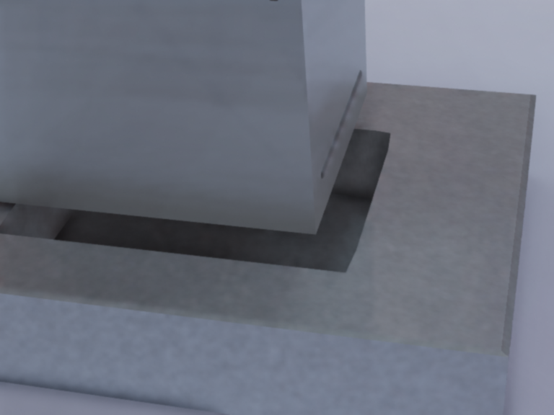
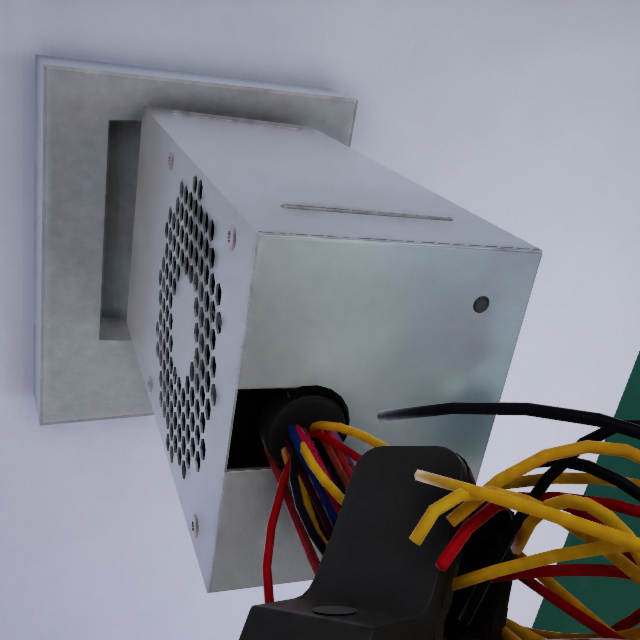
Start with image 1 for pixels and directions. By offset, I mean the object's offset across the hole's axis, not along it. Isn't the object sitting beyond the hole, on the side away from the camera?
Yes
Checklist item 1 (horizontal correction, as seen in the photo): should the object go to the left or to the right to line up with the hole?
Right
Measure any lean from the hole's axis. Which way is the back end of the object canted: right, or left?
It's canted left.
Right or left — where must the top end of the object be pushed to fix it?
It must be pushed to the right.
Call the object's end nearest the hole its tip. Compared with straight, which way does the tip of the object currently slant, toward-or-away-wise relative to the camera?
Away from the camera
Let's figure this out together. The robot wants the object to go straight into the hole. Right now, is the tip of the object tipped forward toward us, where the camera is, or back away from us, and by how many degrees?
Back away from us, 4 degrees.
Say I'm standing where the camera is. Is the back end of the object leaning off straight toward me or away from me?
Toward
